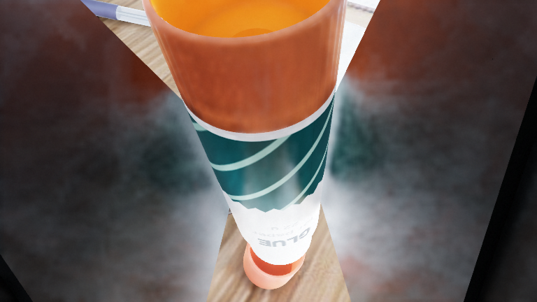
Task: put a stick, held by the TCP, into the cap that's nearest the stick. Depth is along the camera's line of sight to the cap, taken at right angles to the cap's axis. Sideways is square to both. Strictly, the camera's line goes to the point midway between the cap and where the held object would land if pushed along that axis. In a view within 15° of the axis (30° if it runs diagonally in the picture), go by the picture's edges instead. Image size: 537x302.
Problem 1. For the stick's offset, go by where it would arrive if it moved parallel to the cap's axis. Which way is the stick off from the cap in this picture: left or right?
left
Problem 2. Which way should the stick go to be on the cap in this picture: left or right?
right
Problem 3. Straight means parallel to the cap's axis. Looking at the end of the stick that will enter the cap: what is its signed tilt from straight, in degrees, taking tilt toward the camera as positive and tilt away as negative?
-6°
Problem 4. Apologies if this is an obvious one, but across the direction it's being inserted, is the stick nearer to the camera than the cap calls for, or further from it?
nearer
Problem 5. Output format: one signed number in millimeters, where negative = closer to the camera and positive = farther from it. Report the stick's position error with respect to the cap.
-4
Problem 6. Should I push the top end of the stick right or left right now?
Right
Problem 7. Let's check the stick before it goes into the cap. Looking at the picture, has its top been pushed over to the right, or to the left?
Left
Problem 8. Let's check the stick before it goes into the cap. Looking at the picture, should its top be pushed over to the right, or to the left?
Right
